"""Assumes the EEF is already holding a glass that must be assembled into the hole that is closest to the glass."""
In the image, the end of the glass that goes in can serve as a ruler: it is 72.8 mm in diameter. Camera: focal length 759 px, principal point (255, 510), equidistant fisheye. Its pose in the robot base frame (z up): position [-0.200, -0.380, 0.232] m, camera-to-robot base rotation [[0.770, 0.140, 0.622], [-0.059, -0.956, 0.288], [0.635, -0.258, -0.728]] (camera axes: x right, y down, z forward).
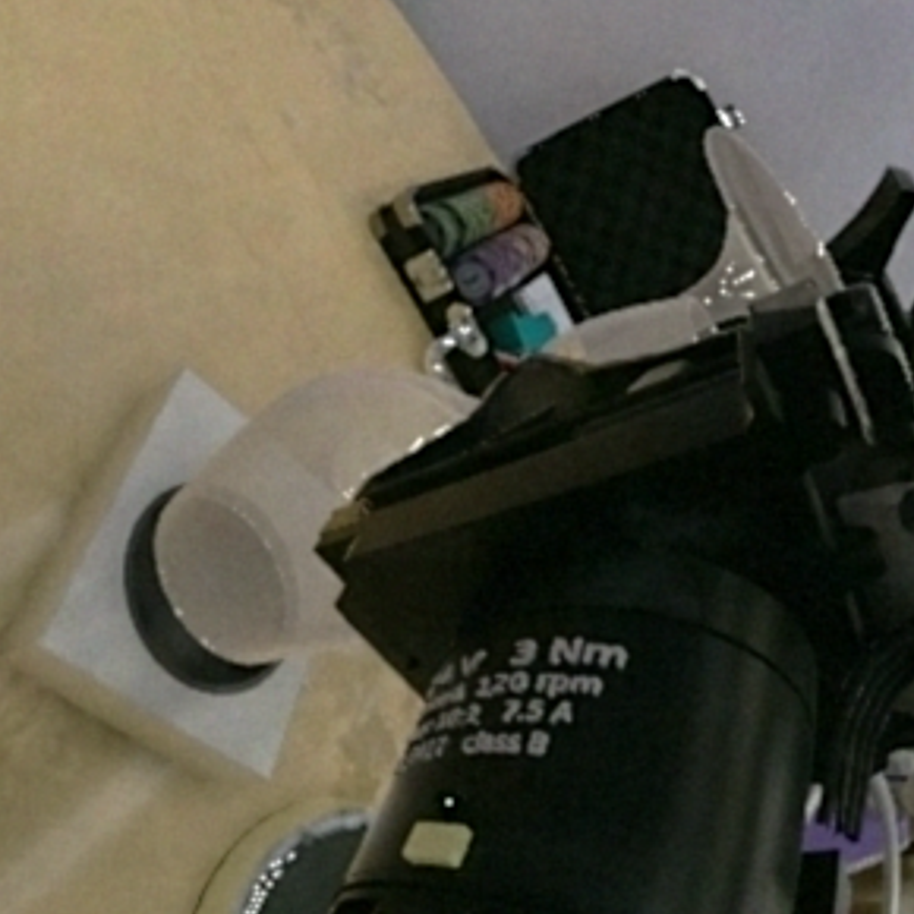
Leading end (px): (226, 576)
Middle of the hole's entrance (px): (218, 586)
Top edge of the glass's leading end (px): (188, 493)
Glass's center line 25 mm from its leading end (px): (280, 546)
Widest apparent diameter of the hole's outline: 199 px
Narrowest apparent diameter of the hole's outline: 156 px
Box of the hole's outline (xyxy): [131, 490, 291, 686]
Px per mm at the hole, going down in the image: 2.7
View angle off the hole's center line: 39 degrees
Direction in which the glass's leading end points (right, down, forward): [-0.71, 0.43, 0.56]
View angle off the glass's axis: 52 degrees
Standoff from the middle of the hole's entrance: 2.18 cm
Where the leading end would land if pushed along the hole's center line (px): (189, 587)
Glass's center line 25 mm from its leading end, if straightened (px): (274, 560)
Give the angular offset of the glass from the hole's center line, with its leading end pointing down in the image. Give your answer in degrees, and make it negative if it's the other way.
9
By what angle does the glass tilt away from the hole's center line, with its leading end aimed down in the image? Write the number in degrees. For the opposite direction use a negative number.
9
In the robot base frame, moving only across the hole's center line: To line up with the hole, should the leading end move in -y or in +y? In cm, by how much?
0.16 cm +y
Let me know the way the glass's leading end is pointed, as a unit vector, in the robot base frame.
[-0.14, -0.21, -0.97]
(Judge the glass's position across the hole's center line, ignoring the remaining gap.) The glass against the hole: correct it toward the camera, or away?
away
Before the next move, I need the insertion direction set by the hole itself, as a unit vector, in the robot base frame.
[0.00, 0.00, -1.00]
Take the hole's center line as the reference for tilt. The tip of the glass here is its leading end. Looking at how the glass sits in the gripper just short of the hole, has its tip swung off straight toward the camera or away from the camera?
Its tip has swung 12° toward the camera.
